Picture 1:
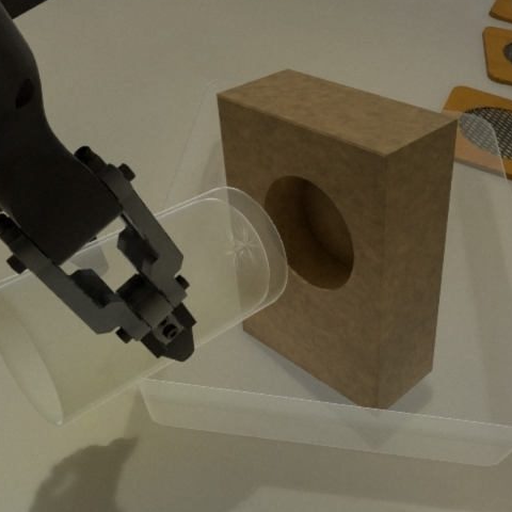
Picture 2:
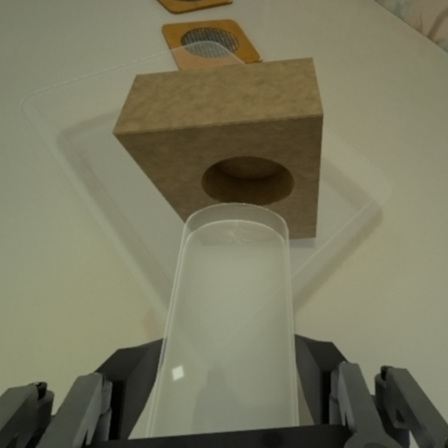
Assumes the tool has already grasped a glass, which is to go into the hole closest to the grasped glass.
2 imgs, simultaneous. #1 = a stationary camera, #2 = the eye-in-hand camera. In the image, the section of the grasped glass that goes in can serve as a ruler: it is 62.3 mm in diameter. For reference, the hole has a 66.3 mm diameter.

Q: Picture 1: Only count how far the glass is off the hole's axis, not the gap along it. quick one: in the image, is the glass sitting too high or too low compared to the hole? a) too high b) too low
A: a

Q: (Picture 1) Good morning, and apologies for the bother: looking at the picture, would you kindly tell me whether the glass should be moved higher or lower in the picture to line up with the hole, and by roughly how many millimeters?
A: Lower, by 10.4 mm

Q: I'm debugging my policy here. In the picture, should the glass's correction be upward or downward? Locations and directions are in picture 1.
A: Downward

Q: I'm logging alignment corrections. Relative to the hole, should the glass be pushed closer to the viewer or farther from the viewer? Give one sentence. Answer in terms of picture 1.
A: It should be pushed farther from the viewer.

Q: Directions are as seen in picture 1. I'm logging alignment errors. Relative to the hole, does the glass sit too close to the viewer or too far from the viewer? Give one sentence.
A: It sits too close to the viewer.

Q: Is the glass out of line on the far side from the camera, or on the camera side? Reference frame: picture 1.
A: On the camera side, 2.9 mm.
